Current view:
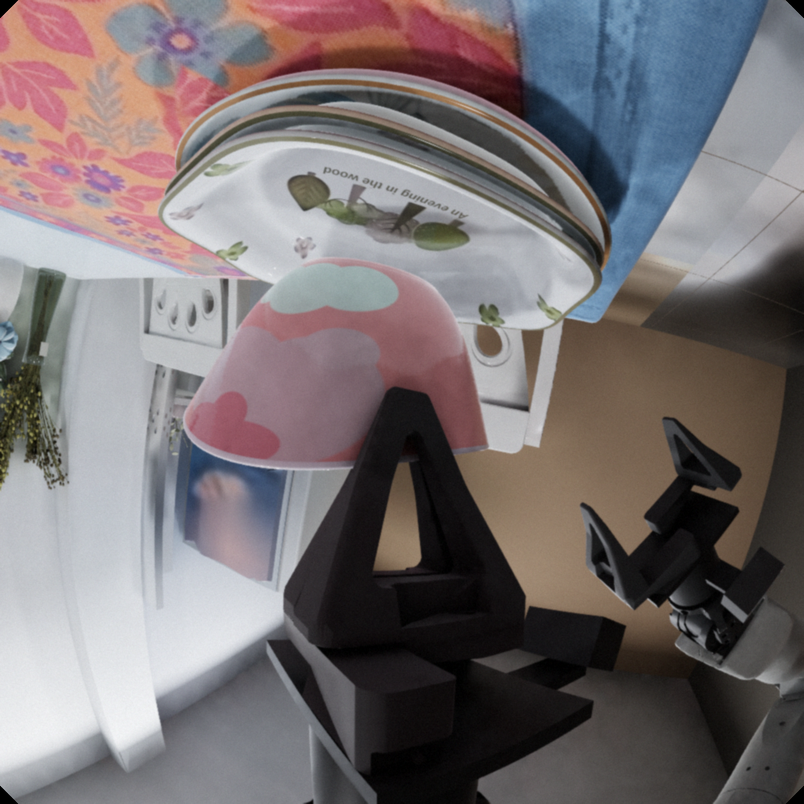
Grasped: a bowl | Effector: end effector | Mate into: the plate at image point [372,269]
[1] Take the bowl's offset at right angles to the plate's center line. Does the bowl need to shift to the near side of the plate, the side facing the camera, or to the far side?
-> near
